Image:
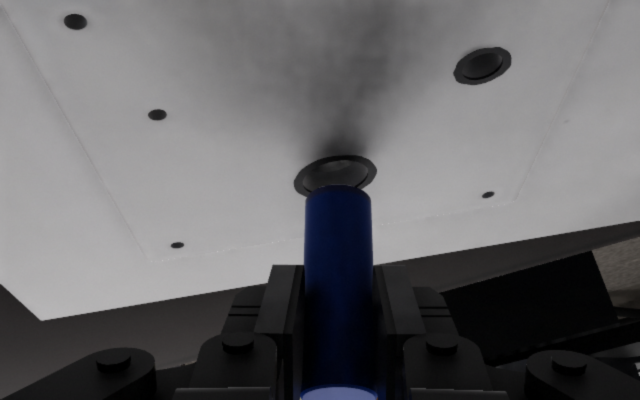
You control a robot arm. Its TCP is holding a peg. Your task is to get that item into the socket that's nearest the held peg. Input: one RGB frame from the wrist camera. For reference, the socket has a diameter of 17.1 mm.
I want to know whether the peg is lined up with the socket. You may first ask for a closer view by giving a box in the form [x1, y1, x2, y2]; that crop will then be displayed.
[180, 30, 550, 400]
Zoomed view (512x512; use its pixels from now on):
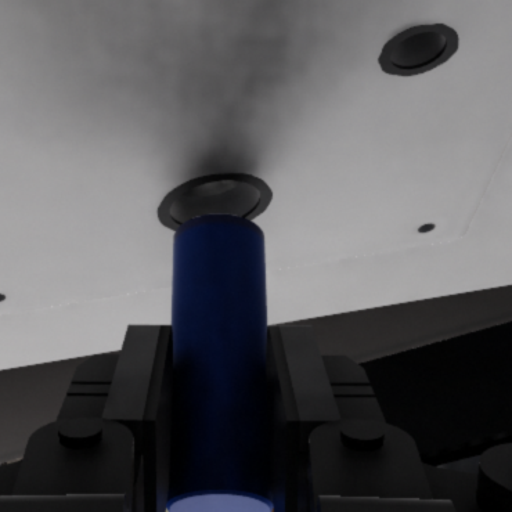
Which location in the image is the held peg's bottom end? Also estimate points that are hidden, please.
x=218, y=237
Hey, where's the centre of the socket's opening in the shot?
x=215, y=205
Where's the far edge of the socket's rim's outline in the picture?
x=219, y=227
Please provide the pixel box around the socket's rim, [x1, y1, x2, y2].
[169, 180, 260, 228]
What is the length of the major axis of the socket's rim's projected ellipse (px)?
92 px
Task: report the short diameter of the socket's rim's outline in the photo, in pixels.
45 px
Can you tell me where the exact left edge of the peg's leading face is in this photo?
x=173, y=240
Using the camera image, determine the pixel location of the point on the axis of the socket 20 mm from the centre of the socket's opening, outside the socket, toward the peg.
x=235, y=302
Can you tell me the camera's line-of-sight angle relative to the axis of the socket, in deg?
60.4 degrees
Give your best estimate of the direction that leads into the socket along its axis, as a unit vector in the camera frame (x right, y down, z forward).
[-0.17, -0.86, 0.47]
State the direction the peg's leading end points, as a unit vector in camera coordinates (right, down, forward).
[0.01, -0.84, 0.54]
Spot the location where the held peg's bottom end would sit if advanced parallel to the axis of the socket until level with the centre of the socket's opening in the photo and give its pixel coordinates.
x=210, y=194
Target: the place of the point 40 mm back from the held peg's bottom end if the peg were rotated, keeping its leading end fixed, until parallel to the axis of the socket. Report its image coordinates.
x=265, y=455
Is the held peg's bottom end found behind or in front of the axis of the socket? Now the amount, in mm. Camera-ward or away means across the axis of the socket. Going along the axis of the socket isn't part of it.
in front, 4 mm
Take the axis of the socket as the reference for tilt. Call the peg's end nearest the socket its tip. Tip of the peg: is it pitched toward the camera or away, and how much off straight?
Away, 5.5°
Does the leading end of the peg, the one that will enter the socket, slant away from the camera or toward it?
away
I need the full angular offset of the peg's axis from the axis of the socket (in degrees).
11.3 degrees
